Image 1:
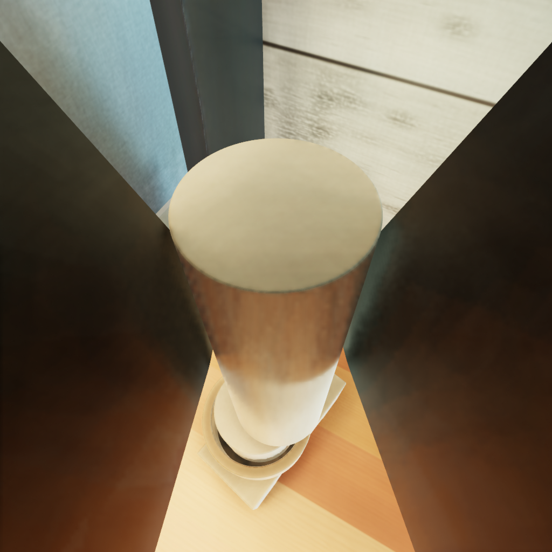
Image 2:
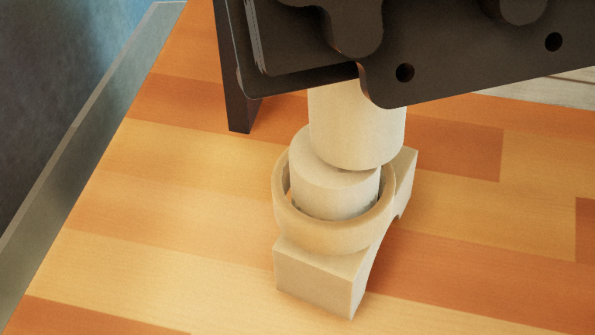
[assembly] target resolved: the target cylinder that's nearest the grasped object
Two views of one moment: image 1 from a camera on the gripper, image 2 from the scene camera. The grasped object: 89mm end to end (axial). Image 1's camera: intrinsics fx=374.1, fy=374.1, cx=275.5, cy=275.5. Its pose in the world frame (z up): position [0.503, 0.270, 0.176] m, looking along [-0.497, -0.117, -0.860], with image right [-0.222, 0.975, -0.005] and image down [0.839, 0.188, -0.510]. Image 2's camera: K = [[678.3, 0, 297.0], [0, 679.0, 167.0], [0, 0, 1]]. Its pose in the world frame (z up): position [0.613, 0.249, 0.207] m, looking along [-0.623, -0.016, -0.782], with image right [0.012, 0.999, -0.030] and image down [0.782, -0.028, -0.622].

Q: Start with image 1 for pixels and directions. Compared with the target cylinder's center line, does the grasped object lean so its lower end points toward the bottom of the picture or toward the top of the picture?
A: down
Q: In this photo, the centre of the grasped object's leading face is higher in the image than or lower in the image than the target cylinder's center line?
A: higher
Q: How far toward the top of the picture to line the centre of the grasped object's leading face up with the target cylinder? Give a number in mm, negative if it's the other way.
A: -2
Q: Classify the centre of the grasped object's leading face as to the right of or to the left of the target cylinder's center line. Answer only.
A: right
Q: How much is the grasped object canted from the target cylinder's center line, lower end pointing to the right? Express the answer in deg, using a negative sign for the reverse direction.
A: 0
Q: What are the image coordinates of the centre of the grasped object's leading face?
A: (278, 399)
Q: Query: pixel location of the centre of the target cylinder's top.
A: (256, 407)
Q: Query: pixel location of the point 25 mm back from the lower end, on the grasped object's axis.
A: (278, 372)
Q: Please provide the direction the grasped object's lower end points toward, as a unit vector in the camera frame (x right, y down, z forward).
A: [0.01, 0.57, 0.82]
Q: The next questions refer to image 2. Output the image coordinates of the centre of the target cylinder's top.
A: (335, 150)
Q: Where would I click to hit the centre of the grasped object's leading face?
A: (356, 136)
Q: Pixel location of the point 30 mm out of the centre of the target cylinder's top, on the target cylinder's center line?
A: (336, 80)
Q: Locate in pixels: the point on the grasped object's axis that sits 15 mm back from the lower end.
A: (357, 100)
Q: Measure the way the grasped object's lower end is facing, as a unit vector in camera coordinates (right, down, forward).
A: [0.05, 0.67, 0.74]
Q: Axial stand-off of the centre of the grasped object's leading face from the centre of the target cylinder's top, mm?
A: 2 mm
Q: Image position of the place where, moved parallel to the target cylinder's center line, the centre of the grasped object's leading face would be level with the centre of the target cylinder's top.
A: (356, 141)
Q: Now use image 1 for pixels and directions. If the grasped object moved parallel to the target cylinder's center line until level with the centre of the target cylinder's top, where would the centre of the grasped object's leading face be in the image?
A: (278, 401)
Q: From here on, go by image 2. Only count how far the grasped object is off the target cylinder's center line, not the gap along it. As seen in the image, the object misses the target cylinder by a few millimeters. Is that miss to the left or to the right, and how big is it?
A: To the right, 6 mm
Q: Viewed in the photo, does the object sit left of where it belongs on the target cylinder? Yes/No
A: No
